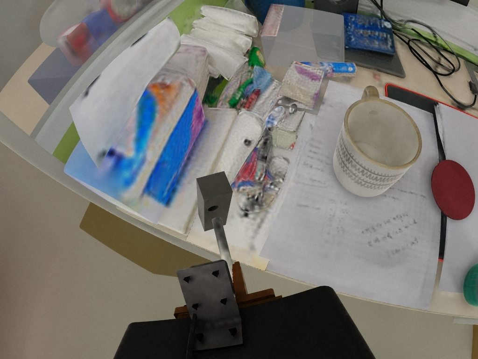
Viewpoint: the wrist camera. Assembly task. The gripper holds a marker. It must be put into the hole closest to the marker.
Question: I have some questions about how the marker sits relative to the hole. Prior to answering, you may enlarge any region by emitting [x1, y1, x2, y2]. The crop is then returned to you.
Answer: [160, 180, 260, 280]
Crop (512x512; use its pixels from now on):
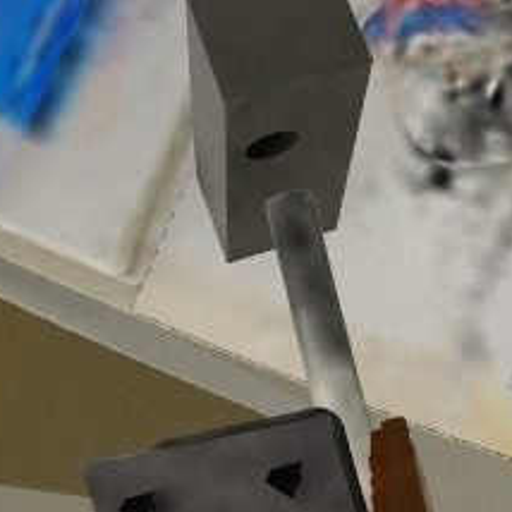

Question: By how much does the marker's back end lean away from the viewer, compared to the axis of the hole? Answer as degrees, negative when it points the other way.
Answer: 7

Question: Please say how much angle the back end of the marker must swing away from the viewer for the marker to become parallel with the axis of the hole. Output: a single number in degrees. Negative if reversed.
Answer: -7

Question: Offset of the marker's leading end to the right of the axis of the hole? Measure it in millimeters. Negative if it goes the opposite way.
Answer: -0.5

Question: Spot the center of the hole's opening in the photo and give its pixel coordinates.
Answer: (271, 145)

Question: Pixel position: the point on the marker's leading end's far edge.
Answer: (290, 200)

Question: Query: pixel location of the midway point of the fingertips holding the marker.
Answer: (353, 462)

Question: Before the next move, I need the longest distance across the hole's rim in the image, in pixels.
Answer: 57 px

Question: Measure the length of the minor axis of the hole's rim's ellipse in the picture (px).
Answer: 22 px

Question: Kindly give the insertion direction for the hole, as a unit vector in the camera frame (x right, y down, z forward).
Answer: [-0.37, -0.81, 0.45]

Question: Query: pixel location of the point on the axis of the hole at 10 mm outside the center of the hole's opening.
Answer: (289, 193)

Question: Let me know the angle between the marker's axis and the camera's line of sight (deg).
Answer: 77°

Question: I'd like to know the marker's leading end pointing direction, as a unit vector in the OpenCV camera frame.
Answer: [-0.25, -0.90, 0.35]

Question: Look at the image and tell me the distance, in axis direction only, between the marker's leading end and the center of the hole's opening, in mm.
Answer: 9.5 mm

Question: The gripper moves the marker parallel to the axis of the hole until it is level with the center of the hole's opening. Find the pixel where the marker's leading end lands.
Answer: (271, 150)

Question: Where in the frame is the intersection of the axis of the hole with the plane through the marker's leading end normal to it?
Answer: (288, 190)
